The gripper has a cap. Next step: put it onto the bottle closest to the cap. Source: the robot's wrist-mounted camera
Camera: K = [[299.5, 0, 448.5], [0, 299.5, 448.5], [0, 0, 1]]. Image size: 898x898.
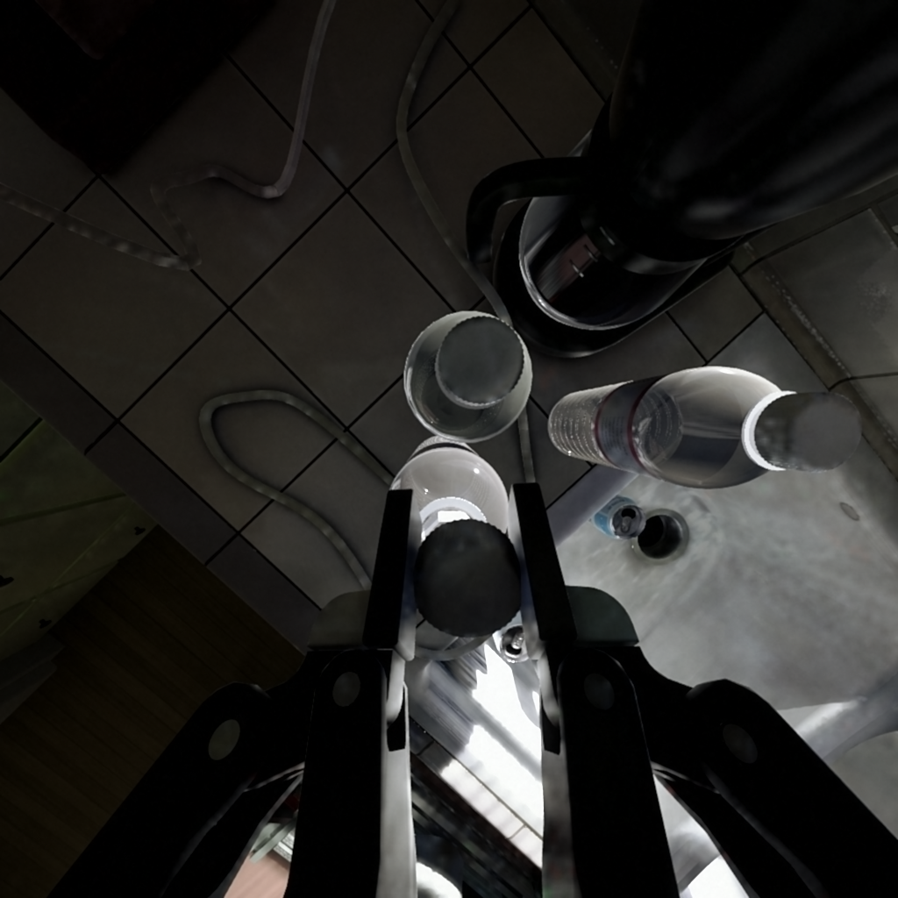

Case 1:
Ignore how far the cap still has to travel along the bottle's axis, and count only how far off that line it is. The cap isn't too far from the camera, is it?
No, it isn't.
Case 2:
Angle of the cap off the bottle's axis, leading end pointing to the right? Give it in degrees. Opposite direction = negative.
5
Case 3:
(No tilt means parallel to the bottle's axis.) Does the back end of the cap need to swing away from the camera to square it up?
No
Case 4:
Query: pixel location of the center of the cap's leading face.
(467, 565)
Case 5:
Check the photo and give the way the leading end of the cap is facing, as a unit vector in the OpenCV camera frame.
[0.03, -0.20, 0.98]
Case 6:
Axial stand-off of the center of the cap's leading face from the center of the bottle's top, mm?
23 mm
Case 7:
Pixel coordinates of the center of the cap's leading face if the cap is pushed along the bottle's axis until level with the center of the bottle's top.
(461, 535)
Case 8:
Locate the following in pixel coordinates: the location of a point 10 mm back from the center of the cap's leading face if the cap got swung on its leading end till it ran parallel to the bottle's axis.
(470, 584)
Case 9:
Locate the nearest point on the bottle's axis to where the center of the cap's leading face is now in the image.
(454, 581)
